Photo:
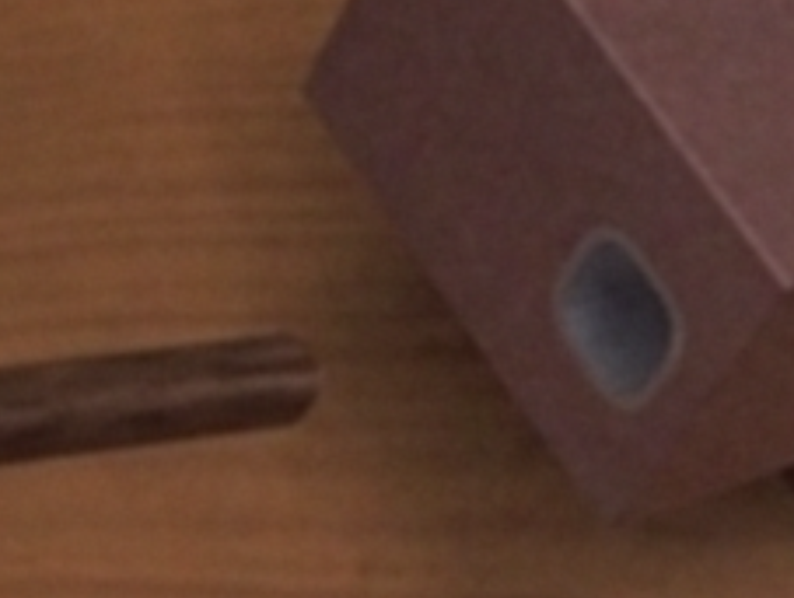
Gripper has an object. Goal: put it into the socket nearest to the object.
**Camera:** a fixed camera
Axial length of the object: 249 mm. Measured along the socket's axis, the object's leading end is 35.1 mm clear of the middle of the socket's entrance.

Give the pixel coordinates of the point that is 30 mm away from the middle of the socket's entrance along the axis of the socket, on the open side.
[324, 410]

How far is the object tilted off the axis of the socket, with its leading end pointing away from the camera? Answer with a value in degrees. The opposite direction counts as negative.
-1

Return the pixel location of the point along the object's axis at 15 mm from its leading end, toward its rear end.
[118, 401]

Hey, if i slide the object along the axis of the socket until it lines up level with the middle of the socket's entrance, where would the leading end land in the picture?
[647, 272]

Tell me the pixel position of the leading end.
[298, 378]

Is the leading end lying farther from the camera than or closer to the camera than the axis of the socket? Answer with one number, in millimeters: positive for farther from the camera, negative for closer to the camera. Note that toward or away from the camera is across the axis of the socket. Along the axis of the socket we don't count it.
-5.2

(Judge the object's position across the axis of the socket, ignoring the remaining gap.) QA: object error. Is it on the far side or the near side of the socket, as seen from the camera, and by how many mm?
Near side, 5.2 mm

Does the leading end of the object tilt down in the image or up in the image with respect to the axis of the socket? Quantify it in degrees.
8 degrees down

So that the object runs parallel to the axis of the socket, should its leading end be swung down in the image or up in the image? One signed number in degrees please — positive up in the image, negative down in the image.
8

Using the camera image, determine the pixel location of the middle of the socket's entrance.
[616, 319]
